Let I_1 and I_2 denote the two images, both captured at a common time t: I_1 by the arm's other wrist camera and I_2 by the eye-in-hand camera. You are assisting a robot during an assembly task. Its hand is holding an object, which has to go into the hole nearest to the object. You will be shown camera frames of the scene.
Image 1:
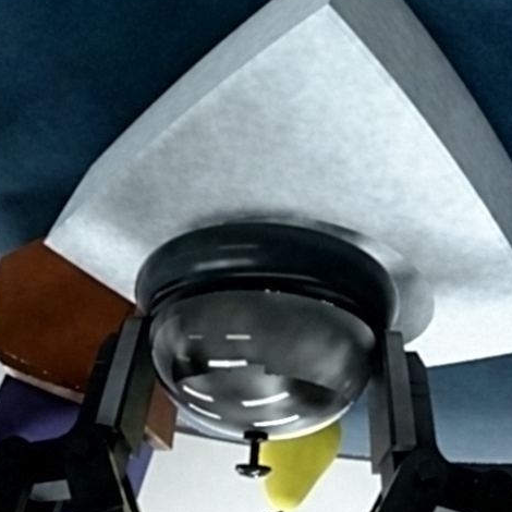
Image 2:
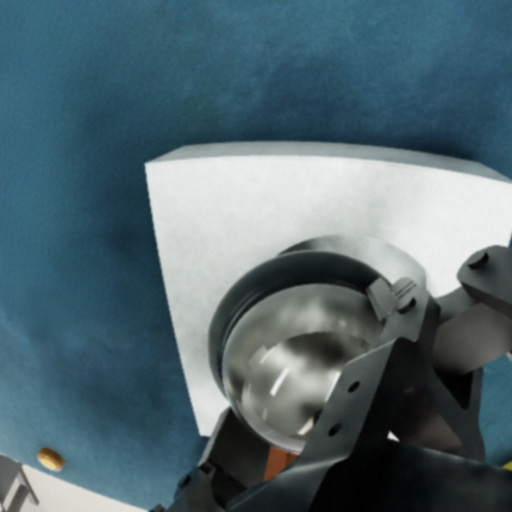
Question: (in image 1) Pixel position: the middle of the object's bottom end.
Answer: [265, 305]
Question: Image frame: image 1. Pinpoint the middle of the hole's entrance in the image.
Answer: [306, 300]
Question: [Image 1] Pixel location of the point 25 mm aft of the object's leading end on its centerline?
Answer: [259, 380]
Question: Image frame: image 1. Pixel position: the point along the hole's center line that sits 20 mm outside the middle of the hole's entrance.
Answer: [292, 354]
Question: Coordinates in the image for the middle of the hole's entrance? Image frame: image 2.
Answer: [342, 331]
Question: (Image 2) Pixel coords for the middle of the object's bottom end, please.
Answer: [311, 350]
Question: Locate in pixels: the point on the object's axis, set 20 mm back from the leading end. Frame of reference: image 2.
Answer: [316, 379]
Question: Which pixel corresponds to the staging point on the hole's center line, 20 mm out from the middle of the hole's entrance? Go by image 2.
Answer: [344, 363]
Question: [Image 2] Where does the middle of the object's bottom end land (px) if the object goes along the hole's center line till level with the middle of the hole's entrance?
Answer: [311, 338]
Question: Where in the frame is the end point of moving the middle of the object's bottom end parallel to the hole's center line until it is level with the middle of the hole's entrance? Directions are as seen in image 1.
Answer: [271, 283]
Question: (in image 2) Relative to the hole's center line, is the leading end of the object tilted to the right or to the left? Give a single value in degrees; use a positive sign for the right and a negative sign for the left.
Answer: -7.4
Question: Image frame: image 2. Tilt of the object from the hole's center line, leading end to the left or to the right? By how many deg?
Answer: 7.4 degrees left
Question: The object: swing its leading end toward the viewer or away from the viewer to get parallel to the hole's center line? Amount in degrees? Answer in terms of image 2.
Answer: 7.7 degrees toward
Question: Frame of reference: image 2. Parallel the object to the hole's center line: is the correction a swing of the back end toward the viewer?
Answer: no
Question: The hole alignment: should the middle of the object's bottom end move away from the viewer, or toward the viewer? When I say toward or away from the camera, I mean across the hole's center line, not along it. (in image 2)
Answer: toward
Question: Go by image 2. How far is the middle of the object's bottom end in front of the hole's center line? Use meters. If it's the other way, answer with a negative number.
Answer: -0.003
